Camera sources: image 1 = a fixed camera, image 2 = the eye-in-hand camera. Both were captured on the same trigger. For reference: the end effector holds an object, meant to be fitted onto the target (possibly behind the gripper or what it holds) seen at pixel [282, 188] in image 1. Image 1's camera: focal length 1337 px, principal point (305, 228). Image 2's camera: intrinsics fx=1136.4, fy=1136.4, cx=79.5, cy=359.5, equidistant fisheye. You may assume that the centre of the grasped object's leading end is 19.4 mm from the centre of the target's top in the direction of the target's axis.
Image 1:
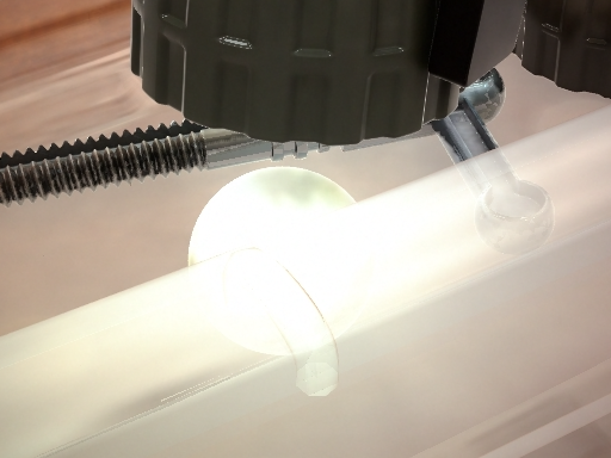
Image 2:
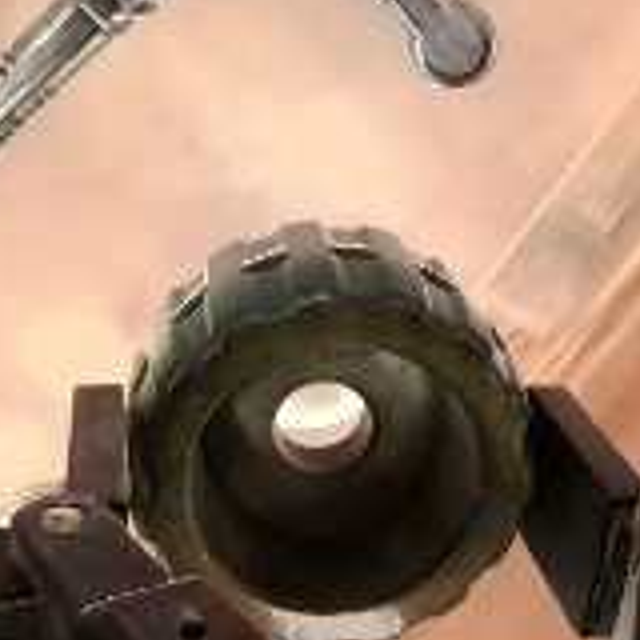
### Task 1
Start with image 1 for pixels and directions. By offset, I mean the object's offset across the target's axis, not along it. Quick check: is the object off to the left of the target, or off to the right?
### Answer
It's off to the right.

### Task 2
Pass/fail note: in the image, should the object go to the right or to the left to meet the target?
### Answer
To the left

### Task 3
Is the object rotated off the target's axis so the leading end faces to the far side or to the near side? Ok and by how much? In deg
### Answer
Near side, 10.1°

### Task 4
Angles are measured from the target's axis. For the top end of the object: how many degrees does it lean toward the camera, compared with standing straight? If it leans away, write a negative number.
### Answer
-10.1°

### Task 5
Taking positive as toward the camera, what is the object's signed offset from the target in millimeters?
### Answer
-9.3 mm

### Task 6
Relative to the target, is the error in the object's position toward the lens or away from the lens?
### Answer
Away from the lens

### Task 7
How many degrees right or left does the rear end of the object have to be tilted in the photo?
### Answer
4.0° left.
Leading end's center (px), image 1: (298, 73)
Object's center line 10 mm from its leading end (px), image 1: (302, 21)
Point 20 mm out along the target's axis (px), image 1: (282, 100)
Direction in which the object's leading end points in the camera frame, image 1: [-0.08, 0.86, 0.50]
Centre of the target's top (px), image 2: (314, 384)
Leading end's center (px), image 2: (317, 402)
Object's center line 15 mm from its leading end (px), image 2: (326, 442)
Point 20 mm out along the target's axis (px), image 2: (327, 451)
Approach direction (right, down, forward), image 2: [0.07, -0.53, 0.84]
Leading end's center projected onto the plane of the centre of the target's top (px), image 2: (305, 339)
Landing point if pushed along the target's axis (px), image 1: (297, 157)
